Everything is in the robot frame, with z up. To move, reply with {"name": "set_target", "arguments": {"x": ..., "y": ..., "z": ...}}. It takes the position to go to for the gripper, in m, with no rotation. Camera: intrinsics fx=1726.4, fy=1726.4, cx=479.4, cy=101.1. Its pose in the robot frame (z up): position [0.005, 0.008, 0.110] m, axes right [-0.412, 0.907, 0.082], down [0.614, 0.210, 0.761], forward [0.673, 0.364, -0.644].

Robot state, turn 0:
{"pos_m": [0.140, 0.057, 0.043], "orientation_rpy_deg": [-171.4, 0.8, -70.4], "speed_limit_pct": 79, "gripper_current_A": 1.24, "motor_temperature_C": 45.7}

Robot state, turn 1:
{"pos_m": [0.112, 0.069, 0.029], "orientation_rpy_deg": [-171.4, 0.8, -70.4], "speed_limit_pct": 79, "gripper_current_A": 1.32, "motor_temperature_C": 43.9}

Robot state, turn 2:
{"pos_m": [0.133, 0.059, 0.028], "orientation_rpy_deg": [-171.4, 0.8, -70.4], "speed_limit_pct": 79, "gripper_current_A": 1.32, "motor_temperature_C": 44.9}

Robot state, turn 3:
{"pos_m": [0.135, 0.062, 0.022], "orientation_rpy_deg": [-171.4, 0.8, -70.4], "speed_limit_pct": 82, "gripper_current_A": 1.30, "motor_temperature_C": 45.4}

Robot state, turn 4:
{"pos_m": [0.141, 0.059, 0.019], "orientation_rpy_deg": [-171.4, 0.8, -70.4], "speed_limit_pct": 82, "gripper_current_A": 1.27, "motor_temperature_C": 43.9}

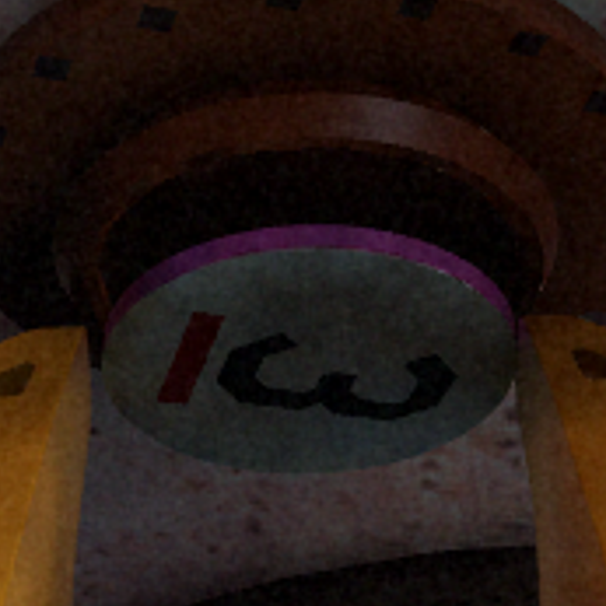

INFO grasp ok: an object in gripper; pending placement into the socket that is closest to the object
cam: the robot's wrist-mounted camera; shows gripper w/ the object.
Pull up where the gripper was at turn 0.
[0.140, 0.057, 0.043]
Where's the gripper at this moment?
[0.141, 0.059, 0.019]
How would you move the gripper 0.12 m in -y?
{"name": "set_target", "arguments": {"x": 0.141, "y": -0.061, "z": 0.019}}
